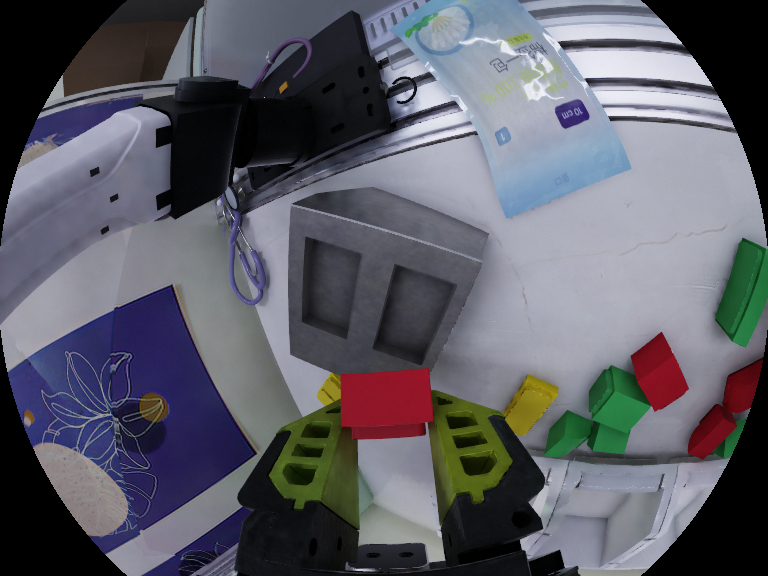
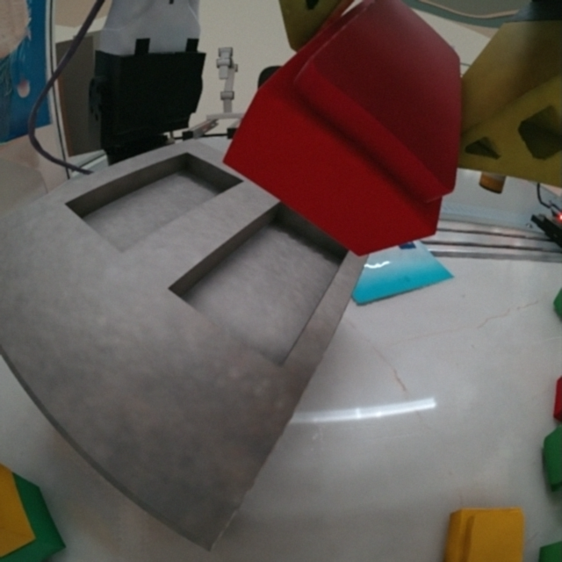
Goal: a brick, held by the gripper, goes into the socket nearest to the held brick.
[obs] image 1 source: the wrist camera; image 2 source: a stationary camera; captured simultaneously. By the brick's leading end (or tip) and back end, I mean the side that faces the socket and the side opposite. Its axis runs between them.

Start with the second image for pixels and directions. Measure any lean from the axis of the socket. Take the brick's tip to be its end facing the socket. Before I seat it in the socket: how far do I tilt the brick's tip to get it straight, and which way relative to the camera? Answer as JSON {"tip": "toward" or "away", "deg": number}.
{"tip": "toward", "deg": 31}

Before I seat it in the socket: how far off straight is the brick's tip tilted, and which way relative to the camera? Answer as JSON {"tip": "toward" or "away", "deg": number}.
{"tip": "away", "deg": 31}

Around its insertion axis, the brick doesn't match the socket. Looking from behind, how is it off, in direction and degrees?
Counter-clockwise by 14°

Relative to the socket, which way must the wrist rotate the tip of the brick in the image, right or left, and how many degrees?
Right, 17 degrees

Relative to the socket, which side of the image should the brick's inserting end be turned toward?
Right
